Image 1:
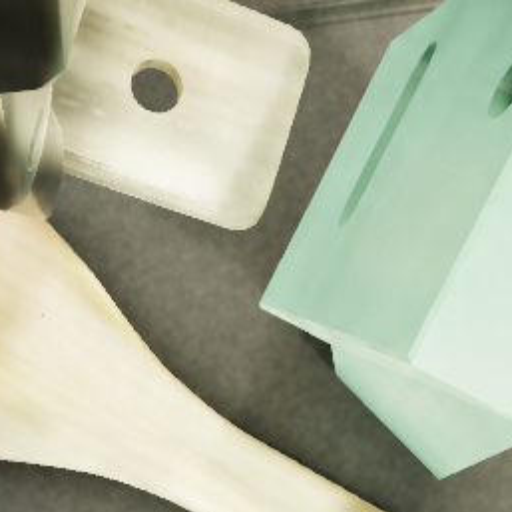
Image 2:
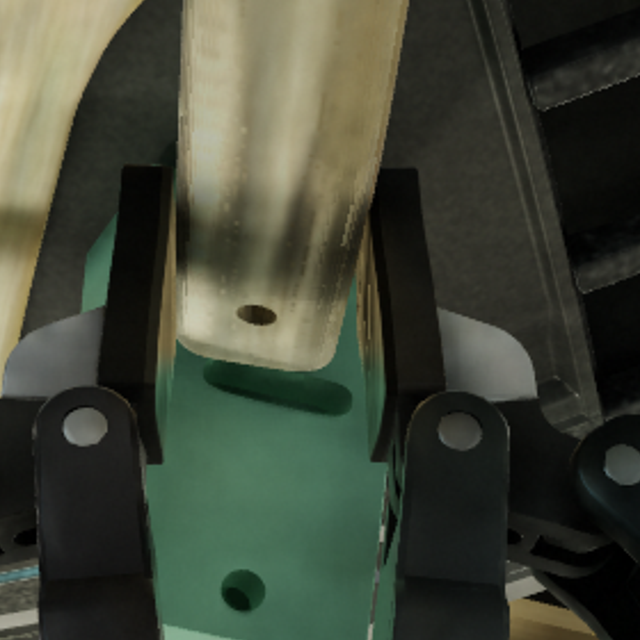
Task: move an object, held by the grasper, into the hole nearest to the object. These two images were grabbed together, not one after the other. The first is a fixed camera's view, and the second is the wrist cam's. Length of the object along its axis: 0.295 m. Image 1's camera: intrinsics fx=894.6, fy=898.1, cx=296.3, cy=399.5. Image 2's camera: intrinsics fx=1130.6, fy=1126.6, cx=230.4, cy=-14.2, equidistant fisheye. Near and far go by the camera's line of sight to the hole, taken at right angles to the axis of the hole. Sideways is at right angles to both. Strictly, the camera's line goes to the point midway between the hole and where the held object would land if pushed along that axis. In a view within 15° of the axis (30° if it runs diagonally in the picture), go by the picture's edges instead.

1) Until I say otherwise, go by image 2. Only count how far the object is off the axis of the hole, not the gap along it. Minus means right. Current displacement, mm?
6.9 mm
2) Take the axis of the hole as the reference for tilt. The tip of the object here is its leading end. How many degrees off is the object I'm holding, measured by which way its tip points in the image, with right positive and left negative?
8°
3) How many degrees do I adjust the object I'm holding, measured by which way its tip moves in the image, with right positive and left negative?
-8°
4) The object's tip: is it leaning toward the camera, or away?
away
